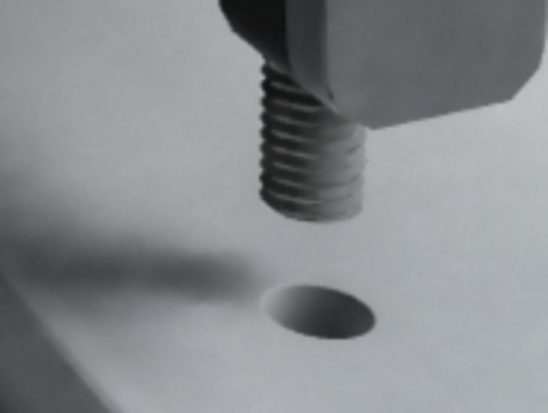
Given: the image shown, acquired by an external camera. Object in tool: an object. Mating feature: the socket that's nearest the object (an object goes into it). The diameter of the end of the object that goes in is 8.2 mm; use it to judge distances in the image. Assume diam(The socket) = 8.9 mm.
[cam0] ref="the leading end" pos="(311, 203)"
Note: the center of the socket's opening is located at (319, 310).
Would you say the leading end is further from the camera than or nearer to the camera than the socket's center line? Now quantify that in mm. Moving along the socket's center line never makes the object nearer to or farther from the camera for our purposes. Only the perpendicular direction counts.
2 mm further
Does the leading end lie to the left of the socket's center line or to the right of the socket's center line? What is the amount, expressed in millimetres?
2 mm left
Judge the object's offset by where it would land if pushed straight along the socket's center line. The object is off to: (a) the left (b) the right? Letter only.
a
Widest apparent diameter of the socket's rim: 112 px
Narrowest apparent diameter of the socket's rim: 50 px
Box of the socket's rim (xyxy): [263, 283, 373, 337]
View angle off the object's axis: 65.8°
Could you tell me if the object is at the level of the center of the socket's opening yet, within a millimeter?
No
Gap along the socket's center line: 8 mm
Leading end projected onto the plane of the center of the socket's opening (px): (298, 293)
